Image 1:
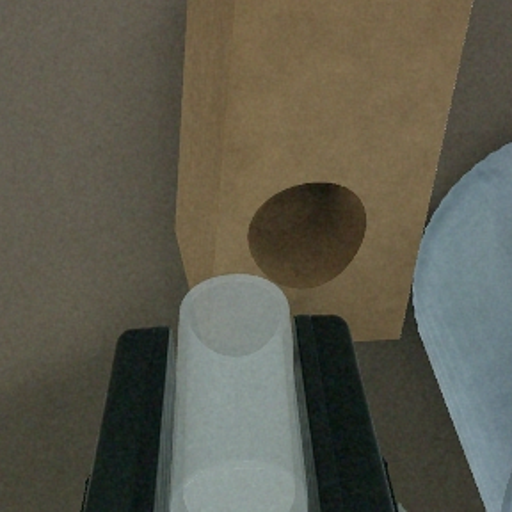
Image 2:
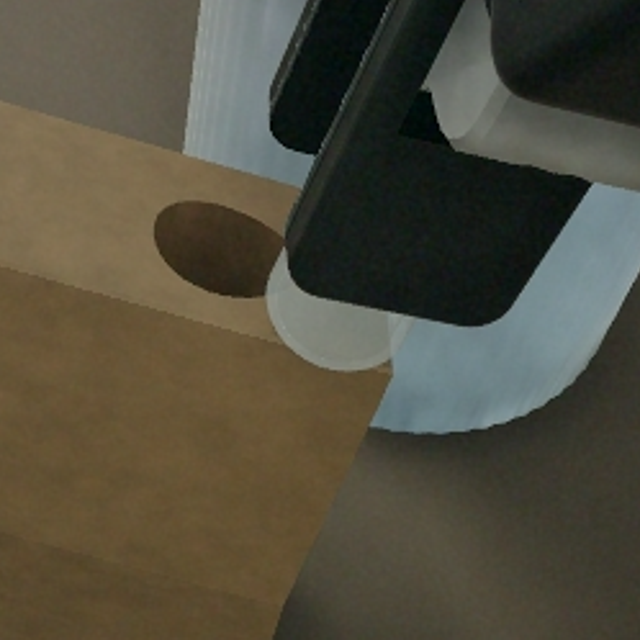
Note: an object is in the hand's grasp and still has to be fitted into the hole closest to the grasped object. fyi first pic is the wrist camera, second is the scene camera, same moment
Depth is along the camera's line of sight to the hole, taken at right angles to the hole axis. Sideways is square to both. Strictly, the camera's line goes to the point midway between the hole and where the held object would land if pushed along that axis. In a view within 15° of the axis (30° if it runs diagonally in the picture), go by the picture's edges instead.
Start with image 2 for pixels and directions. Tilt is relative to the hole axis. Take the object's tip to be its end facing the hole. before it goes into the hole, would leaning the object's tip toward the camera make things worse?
no

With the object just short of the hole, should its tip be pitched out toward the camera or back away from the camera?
Out toward the camera

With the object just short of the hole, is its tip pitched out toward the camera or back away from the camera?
Back away from the camera

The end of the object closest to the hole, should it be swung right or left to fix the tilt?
It should be swung right.

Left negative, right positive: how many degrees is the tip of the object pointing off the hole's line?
-2.6°

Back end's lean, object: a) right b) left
a

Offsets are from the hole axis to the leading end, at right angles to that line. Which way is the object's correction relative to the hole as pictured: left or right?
Left

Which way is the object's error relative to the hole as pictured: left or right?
Right

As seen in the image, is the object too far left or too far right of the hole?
Too far right

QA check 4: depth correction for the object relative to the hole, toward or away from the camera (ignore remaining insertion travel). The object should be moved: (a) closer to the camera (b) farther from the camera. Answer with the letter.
b
